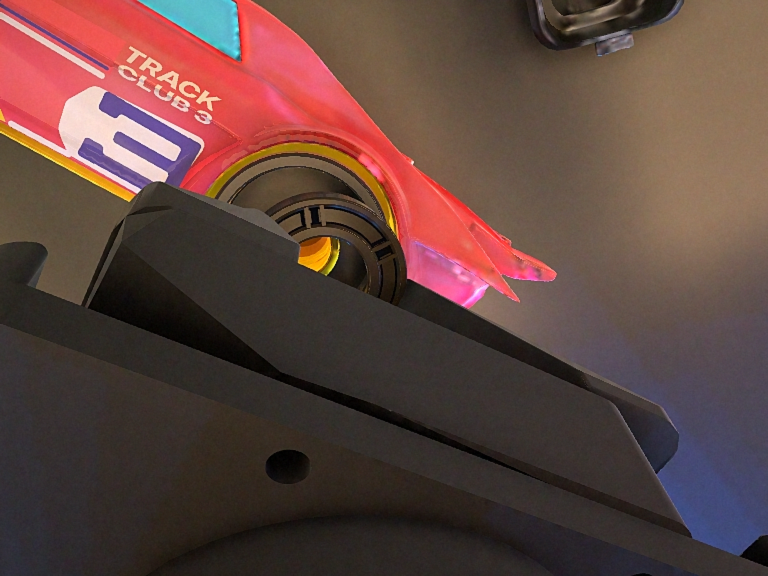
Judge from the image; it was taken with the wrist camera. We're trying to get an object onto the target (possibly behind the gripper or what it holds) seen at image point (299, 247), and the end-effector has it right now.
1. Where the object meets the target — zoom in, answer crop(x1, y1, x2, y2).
crop(220, 120, 450, 350)
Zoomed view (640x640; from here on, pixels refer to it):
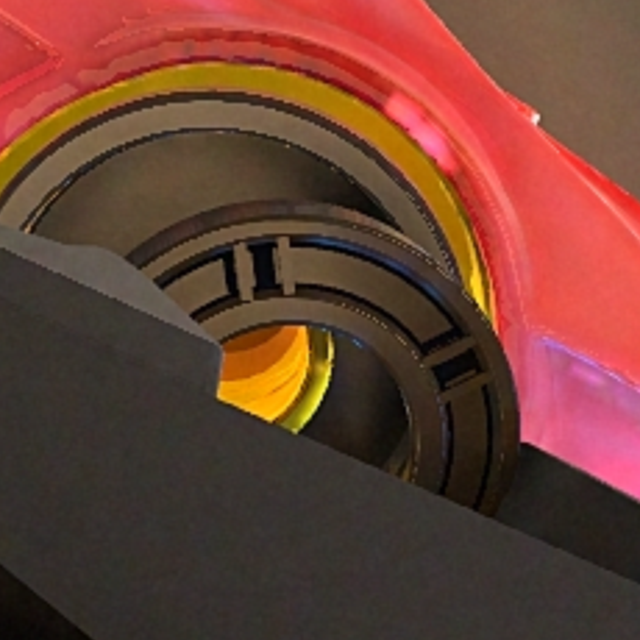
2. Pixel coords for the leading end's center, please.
(277, 421)
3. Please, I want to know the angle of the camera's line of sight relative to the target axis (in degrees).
10.9°
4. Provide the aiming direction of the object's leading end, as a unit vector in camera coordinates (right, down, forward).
[-0.20, -0.31, 0.93]
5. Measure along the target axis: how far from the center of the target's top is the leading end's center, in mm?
Hard to tell from nearly end-on: roughly 1 to 20 mm. A side view would help.
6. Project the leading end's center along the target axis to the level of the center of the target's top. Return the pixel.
(275, 394)
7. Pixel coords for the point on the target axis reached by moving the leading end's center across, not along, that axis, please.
(218, 378)
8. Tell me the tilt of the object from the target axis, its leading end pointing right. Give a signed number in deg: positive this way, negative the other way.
-6.0
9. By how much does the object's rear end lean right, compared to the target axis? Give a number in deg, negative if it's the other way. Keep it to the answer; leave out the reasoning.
6.0
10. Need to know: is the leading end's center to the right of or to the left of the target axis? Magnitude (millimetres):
right, 4.8 mm
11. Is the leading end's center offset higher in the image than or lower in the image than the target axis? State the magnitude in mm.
lower, 3.8 mm
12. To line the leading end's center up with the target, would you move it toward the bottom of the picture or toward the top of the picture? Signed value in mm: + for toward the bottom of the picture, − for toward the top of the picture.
-3.8
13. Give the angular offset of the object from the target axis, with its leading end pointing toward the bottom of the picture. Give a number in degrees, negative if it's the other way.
-4.2
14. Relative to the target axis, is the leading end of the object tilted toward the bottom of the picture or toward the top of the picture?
up
